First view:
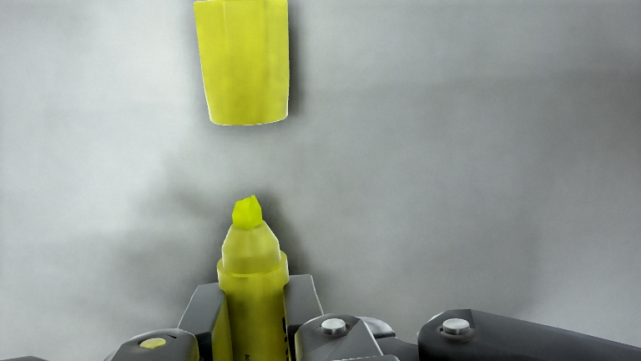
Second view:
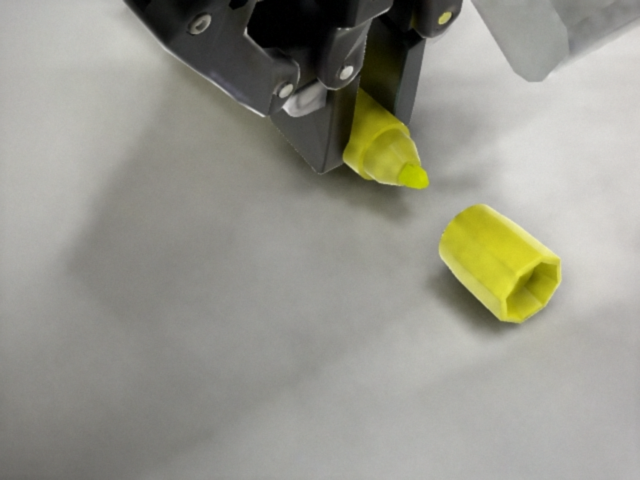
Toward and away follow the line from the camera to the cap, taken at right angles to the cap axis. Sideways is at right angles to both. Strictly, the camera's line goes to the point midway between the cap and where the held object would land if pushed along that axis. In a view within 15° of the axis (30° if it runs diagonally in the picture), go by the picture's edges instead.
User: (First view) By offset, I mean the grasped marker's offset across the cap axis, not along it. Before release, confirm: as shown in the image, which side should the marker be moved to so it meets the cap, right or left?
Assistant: Right

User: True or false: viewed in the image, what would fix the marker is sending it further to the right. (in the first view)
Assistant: True

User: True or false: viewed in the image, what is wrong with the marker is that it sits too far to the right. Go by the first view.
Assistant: False
